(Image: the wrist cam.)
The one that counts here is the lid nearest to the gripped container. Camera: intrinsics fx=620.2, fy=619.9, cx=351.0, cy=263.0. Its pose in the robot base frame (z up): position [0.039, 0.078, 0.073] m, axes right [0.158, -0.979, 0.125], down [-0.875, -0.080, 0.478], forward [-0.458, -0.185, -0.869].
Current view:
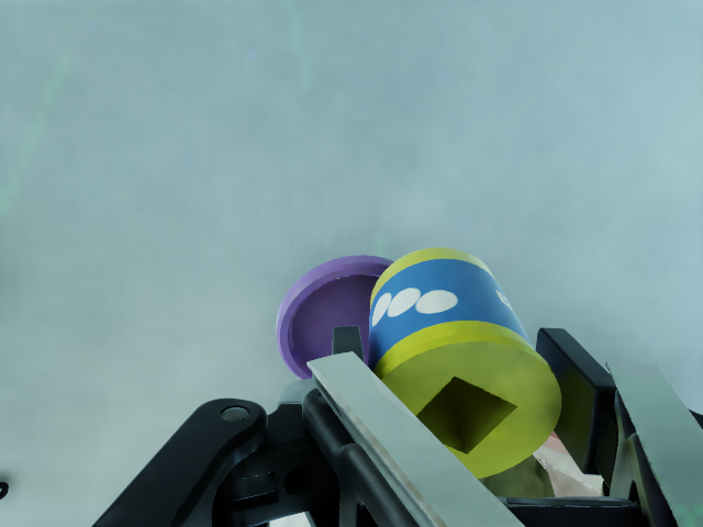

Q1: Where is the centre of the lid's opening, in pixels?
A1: x=356, y=333
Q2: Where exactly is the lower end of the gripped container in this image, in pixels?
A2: x=432, y=298
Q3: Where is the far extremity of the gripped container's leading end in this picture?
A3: x=446, y=344
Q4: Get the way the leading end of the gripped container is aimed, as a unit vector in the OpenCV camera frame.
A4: [-0.03, -0.54, 0.84]
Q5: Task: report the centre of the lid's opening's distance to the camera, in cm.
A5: 20.1 cm
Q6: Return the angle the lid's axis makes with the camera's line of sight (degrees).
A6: 36 deg
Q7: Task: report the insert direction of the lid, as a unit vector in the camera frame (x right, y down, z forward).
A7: [-0.13, -0.48, 0.87]
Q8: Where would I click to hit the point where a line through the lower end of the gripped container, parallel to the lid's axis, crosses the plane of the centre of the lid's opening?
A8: x=426, y=285
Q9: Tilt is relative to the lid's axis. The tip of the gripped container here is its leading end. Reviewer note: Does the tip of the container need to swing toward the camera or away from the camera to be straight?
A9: The tip needs to swing 2° away from the camera.
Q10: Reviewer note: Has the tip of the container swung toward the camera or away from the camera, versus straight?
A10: The tip has swung 2° toward the camera.
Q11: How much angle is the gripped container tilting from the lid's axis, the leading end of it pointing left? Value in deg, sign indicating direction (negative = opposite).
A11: -6
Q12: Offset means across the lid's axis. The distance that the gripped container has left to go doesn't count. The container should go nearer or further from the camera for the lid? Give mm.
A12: Further, 9.1 mm.
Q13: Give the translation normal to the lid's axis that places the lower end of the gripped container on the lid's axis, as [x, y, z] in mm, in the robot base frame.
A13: [-19.7, 19.2, 0.0]
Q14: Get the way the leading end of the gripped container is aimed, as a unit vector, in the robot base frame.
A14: [0.08, -0.08, -0.99]
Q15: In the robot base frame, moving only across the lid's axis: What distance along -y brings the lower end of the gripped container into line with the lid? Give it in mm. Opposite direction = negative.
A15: -19.2
